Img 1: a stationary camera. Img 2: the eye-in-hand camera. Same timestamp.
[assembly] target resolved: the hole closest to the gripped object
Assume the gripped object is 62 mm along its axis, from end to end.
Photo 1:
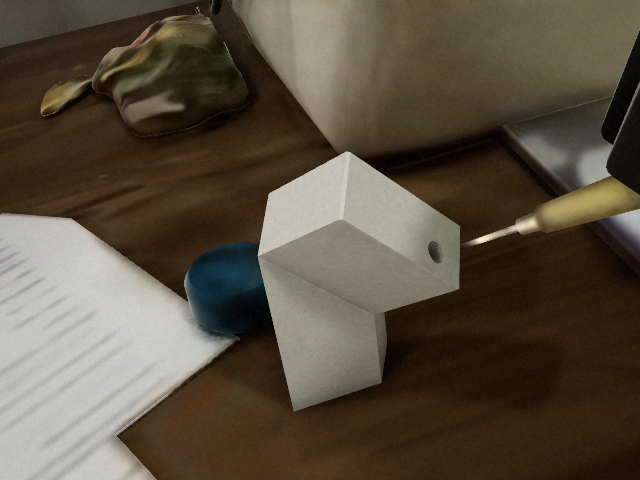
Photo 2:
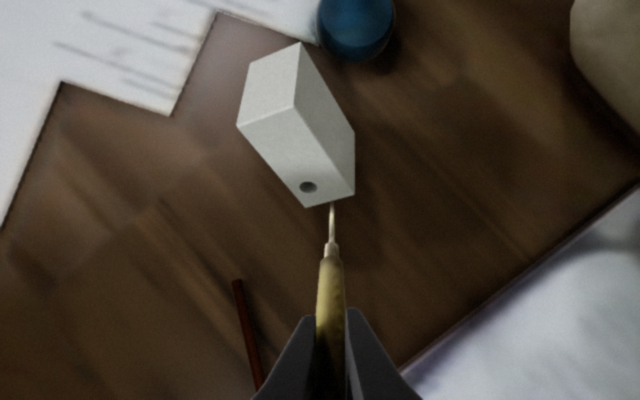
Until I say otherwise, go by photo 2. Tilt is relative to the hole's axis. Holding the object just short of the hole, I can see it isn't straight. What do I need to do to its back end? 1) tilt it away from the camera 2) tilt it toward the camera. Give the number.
2

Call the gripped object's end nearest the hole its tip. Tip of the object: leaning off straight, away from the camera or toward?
Toward

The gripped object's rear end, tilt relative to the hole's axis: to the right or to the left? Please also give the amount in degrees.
right, 1°

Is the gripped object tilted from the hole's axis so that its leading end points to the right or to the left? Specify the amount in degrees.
left, 1°

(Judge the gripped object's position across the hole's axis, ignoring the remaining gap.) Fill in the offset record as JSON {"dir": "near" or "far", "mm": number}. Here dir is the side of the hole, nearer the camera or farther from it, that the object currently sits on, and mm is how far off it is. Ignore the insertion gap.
{"dir": "far", "mm": 5}

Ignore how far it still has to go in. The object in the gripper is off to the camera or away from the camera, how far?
Away from the camera, 5 mm.

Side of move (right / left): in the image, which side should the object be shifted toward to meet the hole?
Left

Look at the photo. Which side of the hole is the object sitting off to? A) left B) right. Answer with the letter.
B
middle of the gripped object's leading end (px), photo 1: (459, 247)
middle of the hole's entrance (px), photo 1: (435, 252)
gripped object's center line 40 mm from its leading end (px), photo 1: (621, 192)
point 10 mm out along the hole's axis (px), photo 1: (470, 239)
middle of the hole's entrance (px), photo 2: (308, 187)
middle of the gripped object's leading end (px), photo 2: (332, 200)
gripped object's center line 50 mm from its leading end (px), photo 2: (331, 360)
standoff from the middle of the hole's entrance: 1 mm
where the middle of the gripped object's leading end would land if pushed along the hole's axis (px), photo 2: (332, 198)
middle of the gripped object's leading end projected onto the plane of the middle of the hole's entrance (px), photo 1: (456, 248)

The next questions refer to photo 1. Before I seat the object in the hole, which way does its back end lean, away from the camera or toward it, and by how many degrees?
Away from the camera, by 2 degrees.

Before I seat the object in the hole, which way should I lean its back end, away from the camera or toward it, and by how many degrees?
Toward the camera, by 2 degrees.
